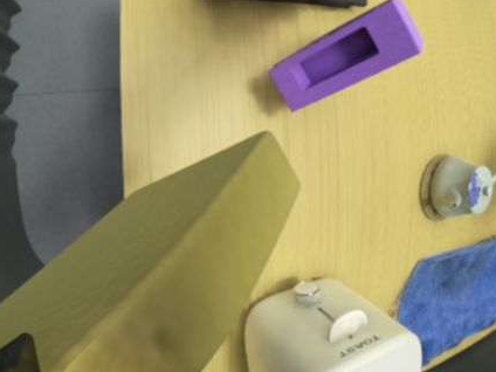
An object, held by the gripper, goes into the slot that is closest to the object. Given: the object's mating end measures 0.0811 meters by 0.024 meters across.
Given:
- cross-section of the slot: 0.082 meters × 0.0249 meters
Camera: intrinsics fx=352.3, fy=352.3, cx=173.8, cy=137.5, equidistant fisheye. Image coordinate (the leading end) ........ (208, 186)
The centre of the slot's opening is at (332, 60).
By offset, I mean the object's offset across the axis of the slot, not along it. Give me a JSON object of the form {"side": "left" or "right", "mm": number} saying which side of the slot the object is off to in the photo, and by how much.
{"side": "right", "mm": 6}
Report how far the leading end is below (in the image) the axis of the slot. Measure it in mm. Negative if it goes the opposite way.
-4
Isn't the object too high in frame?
Yes
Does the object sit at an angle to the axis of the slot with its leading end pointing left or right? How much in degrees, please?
9.0° left
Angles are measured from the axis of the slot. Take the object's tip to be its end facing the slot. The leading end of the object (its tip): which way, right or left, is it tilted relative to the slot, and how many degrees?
Left, 9.0°
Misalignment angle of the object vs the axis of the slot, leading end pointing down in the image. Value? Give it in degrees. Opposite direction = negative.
+7.4
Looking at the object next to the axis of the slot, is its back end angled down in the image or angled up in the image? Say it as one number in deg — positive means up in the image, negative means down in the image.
+7.4
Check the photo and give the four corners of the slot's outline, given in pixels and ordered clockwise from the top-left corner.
(288, 67), (364, 25), (380, 53), (302, 91)
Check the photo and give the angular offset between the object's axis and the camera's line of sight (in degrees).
41.6
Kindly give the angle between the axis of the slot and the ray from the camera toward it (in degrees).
23.7
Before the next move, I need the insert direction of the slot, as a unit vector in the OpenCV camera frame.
[0.64, -0.45, 0.62]
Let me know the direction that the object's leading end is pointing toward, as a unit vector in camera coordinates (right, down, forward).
[0.51, -0.40, 0.76]
